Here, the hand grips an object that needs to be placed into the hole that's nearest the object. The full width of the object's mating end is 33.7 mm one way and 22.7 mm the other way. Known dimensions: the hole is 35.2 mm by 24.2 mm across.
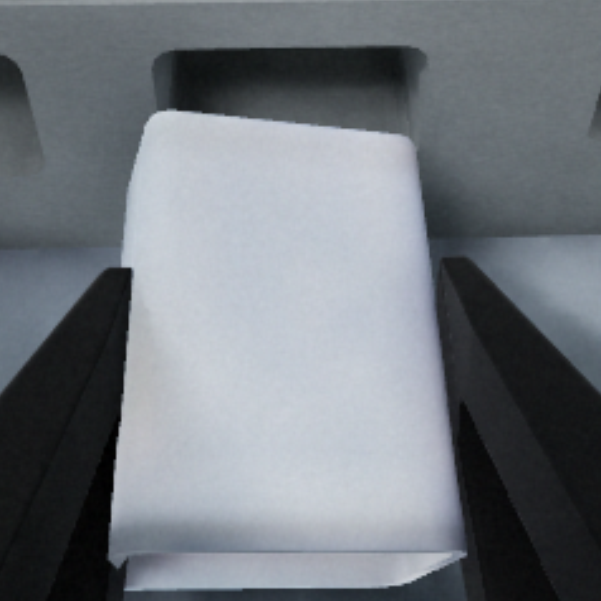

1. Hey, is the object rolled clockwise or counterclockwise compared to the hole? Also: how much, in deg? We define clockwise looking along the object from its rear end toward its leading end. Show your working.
Across its leading end, its midline runs from (137, 150) to (392, 175)
Matched to the hole, that would run from (136, 166) to (398, 159)
So it's rolled about 14° clockwise
So: Clockwise, 14°

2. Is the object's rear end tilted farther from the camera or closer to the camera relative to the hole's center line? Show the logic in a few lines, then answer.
If it were straight, the object would be seen about 51° from end-on
It's seen about 61° from end-on
Its rear end leans 61 - 51 = 10° farther from the camera, so its leading end points closer to the camera
So: Farther

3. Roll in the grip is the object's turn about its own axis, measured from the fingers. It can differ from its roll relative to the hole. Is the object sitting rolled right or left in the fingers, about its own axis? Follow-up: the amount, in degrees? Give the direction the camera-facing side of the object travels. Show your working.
Across its leading end, its midline runs from (137, 150) to (392, 175)
Square in the fingers, that would run from (136, 166) to (398, 160)
So it's rolled about 14° right
So: Right, 14°

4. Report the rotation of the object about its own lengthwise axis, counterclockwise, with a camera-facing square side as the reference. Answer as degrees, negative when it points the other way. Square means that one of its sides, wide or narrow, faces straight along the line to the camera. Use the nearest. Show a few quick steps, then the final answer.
Across its leading end, its midline runs from (137, 150) to (392, 175)
Square to the camera, that would run from (136, 166) to (398, 160)
So it's rolled about 14° clockwise
So: -14

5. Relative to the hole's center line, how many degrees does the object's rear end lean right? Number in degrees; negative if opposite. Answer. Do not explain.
0
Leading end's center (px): (268, 163)
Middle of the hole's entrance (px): (291, 112)
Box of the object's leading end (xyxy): [125, 103, 421, 212]
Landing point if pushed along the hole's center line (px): (268, 115)
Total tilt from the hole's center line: 11°
